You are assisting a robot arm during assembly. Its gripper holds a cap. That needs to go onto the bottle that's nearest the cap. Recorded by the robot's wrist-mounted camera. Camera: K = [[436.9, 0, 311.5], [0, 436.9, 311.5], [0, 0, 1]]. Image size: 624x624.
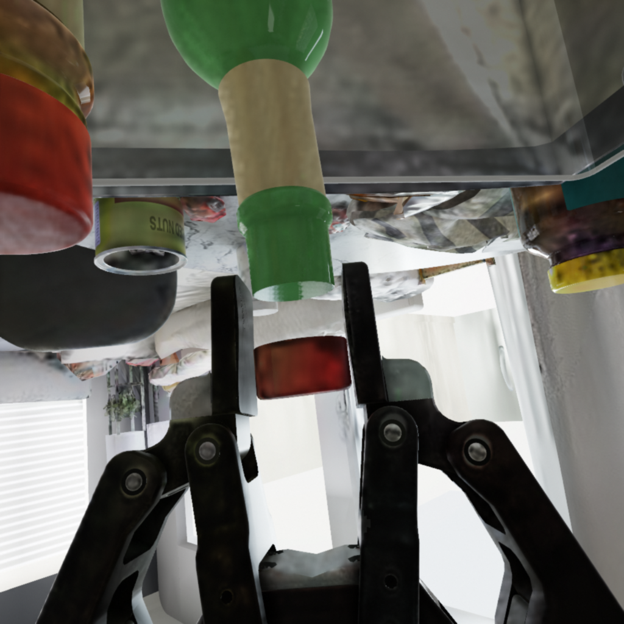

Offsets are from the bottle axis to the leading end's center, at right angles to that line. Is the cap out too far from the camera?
Yes
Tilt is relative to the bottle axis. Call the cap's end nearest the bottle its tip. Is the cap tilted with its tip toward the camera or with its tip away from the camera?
It's tilted 2° with its tip away from the camera.
